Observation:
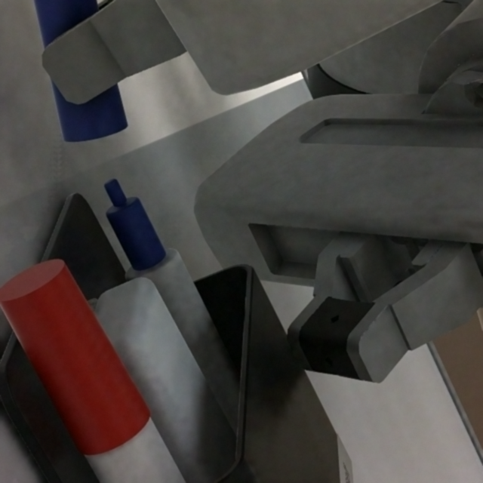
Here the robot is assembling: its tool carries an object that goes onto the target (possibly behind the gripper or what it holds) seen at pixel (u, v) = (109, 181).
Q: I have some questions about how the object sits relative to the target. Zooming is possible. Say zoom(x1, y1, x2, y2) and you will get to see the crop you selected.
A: zoom(50, 80, 180, 210)
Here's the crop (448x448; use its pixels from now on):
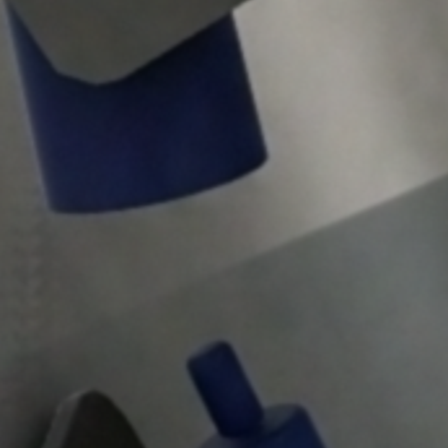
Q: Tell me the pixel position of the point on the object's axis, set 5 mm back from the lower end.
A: [143, 122]
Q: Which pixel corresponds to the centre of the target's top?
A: [204, 348]
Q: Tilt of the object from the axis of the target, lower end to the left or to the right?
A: left
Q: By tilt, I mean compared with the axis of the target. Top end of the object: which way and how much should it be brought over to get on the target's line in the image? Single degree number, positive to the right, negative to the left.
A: -14°
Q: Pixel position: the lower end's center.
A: [157, 180]
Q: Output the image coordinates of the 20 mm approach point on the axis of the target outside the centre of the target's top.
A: [95, 142]
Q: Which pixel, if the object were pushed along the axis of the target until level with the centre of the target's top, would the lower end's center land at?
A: [240, 340]
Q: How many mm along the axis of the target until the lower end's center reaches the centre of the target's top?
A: 15.4 mm
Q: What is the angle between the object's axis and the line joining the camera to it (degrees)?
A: 79°
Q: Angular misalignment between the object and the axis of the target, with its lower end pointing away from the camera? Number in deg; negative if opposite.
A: -1
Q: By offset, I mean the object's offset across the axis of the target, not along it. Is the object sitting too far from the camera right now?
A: No
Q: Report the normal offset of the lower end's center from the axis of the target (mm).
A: 4.3 mm
